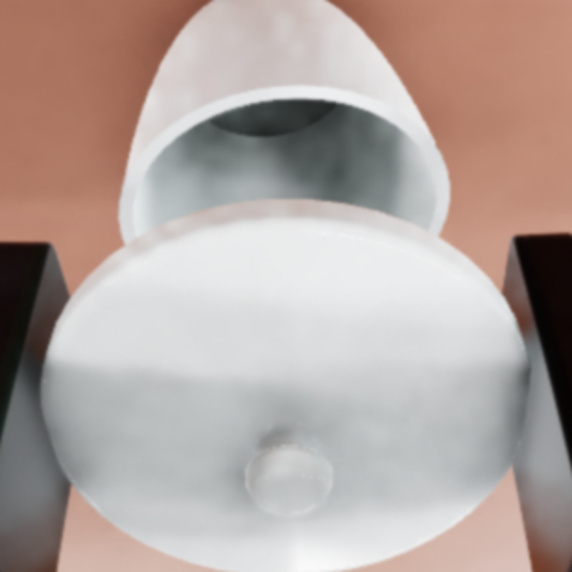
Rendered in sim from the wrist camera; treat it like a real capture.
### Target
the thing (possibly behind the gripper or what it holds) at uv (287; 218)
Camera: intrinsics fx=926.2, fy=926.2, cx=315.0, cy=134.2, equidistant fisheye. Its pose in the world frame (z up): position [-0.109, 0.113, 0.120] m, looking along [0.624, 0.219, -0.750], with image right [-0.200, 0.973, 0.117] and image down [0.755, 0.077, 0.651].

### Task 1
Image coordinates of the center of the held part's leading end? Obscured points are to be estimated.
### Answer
[286, 402]

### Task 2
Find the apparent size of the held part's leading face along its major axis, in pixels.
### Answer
478

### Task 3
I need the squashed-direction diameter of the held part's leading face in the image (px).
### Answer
353

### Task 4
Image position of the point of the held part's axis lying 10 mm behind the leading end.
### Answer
[288, 471]

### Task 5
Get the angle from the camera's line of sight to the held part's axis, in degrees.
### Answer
43

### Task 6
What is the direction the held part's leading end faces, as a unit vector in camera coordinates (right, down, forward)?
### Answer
[-0.04, -0.45, 0.89]

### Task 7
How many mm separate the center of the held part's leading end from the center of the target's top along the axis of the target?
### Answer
29.4 mm

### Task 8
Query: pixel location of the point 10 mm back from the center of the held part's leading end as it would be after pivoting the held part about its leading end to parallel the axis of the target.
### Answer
[296, 485]

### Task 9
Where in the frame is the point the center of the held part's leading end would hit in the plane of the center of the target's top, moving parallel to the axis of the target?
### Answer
[264, 206]

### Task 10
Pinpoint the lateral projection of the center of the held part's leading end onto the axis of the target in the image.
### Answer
[313, 412]

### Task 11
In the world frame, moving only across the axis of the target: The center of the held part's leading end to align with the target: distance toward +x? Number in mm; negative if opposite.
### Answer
1.8

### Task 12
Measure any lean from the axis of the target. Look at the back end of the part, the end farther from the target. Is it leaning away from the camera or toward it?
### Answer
Toward it

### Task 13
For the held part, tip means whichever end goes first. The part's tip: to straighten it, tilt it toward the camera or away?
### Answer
Toward, by 15°.

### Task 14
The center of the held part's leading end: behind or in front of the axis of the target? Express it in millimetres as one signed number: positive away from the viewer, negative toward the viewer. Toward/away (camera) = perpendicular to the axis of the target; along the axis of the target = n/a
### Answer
-2.5

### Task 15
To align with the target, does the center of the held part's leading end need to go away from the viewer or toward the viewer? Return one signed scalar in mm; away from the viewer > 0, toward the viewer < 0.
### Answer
2.5

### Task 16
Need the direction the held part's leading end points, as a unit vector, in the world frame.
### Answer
[0.23, 0.12, -0.97]

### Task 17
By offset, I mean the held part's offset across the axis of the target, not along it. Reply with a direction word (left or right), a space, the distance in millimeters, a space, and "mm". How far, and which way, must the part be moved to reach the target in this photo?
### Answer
right 2.7 mm

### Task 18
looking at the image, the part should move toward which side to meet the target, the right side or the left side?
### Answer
the right side

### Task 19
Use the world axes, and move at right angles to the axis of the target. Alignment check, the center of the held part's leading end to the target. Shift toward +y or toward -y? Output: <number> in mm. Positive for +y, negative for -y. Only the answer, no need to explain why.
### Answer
3.2

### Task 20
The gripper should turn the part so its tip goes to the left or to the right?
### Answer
So the tip goes to the left.

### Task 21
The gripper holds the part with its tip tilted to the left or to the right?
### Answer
The tip is tilted to the right.

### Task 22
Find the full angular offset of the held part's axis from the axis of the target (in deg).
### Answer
15
